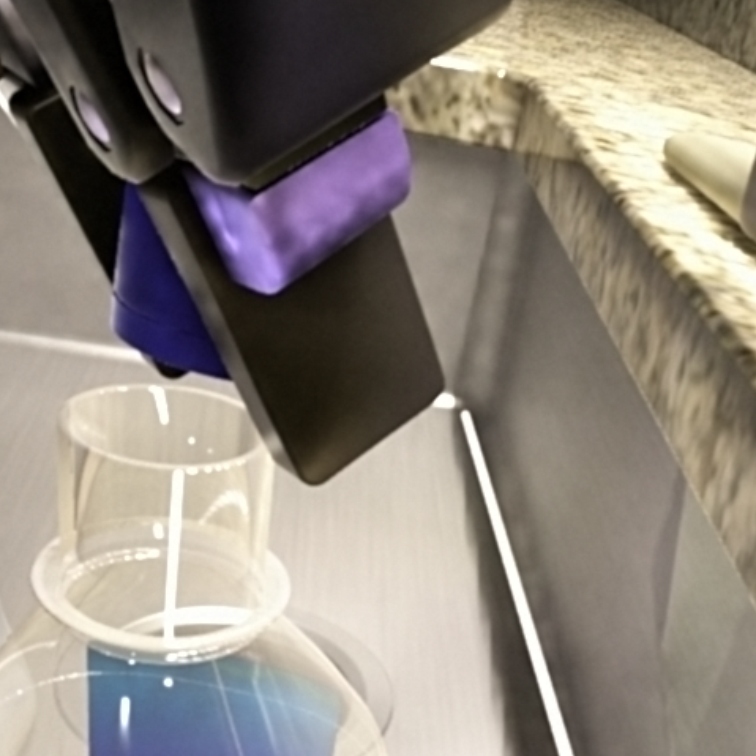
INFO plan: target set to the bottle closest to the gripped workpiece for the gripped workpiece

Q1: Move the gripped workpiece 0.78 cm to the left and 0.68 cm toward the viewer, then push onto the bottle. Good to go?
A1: Not yet. Swing the gripped workpiece's rear end 4° to the left and 4° toward the viewer, pivoting on its leading end. Then make that move, and slide it straight on.

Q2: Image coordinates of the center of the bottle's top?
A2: (168, 425)

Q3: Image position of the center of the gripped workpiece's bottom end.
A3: (239, 347)

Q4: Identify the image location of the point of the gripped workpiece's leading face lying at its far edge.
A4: (237, 316)

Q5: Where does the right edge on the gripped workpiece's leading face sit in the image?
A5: (360, 370)

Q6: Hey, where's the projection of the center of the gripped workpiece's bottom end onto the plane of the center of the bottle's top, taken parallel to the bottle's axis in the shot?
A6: (235, 409)
